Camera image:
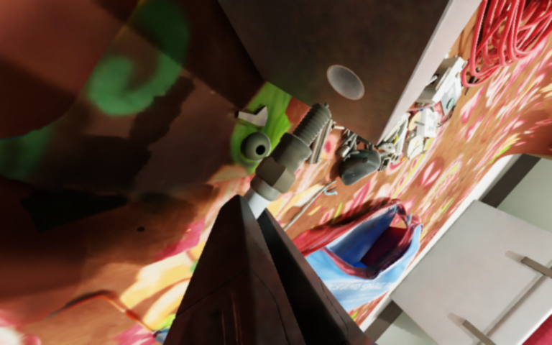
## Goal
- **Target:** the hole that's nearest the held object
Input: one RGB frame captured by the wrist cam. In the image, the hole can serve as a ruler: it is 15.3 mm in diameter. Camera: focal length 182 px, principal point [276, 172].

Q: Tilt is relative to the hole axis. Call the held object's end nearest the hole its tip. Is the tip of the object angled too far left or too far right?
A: Too far left
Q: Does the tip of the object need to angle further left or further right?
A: Further right
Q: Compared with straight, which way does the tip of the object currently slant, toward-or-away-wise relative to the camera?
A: Away from the camera
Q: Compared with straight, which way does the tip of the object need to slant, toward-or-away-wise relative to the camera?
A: Toward the camera
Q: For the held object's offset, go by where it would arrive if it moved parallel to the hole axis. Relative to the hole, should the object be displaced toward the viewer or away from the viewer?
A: Toward the viewer
